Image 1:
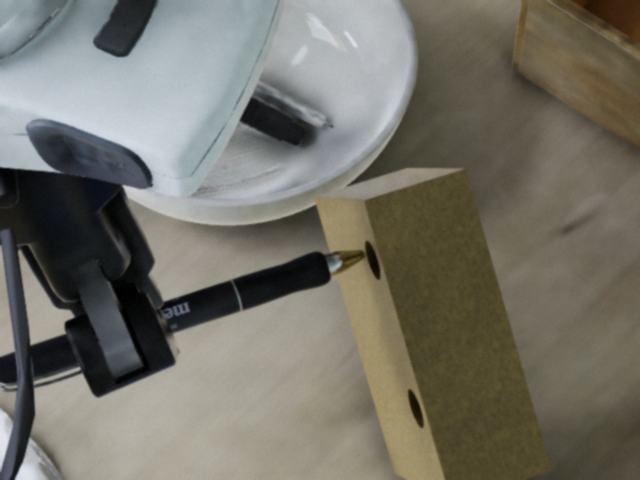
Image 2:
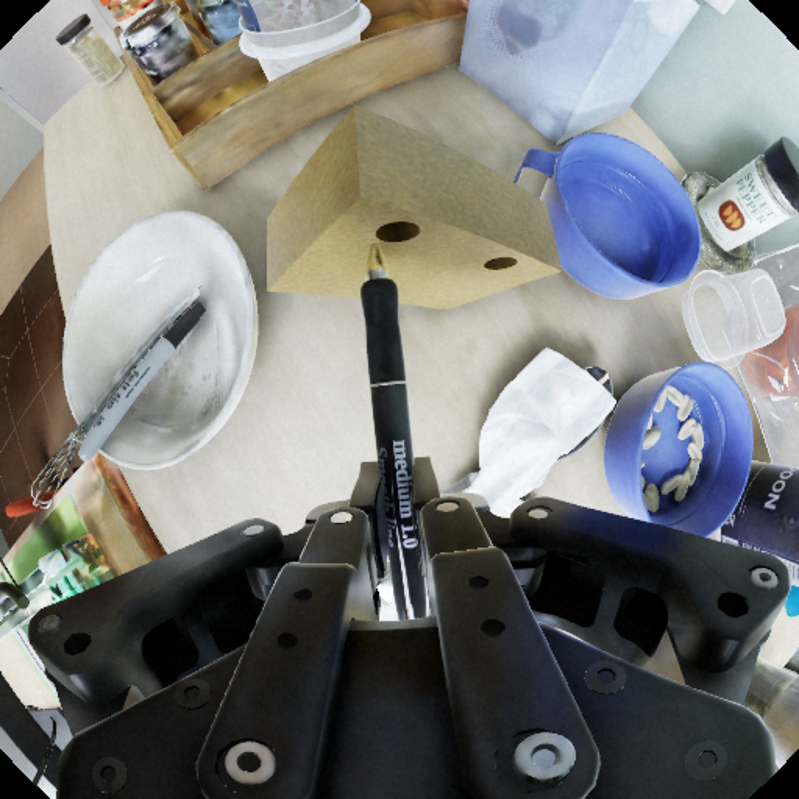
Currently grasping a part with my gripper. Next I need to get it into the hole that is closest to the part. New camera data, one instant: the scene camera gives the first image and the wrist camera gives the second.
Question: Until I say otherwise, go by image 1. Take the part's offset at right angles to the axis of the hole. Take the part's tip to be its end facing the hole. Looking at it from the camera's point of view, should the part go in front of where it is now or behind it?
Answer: front
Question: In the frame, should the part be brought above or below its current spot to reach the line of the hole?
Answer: Below
